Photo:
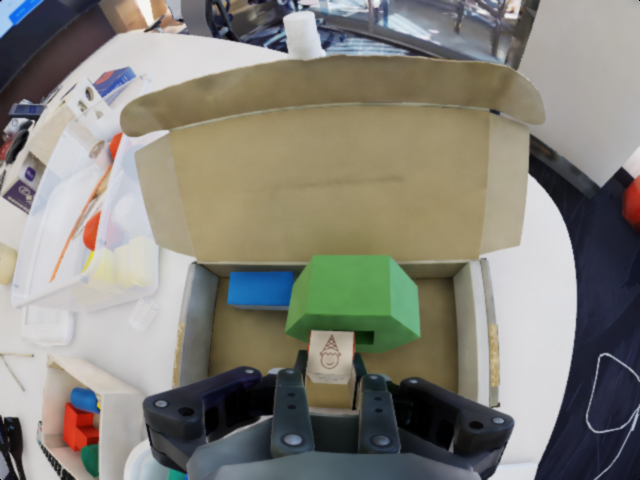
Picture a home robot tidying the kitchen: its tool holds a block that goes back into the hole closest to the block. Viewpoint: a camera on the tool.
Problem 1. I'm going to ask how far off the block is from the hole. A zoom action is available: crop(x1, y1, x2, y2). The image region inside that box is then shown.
crop(250, 270, 390, 410)
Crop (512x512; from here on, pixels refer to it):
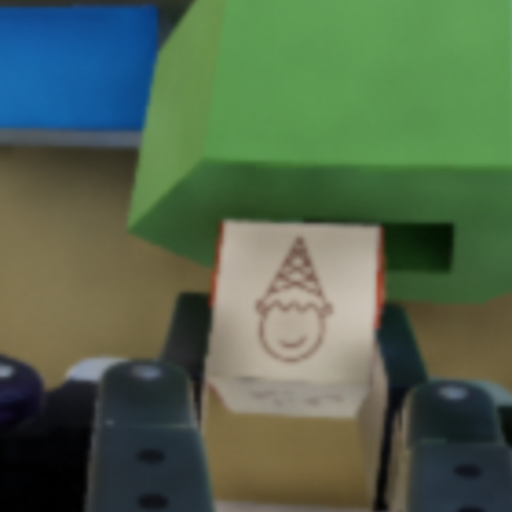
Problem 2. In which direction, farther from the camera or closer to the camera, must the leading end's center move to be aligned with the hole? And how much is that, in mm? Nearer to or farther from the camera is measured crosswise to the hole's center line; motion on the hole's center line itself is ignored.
Hard to tell from this view: somewhere between 2.0 mm closer and 8.0 mm farther. I'd look again from closer, or from another side.
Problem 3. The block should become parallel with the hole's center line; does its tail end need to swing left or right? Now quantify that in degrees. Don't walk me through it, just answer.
Left, 1 degree
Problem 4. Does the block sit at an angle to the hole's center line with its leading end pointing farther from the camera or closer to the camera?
Farther
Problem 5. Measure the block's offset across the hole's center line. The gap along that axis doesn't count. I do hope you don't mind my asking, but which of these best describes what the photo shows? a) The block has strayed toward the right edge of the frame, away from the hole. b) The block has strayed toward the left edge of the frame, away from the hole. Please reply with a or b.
b
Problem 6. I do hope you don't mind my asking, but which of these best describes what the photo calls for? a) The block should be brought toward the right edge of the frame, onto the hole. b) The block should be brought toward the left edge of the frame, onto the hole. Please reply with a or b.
a
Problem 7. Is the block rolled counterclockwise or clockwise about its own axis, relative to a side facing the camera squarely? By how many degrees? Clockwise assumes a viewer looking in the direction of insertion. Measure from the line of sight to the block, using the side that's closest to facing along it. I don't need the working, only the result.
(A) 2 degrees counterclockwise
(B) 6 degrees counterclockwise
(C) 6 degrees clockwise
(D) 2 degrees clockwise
B
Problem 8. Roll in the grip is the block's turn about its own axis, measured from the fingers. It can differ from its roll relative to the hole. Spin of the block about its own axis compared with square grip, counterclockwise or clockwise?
Counterclockwise
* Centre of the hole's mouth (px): [370, 248]
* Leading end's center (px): [307, 252]
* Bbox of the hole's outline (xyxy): [277, 217, 455, 272]
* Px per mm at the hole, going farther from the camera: 1.6
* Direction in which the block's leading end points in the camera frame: [0.10, -0.75, 0.65]
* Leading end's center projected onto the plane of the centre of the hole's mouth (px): [308, 240]
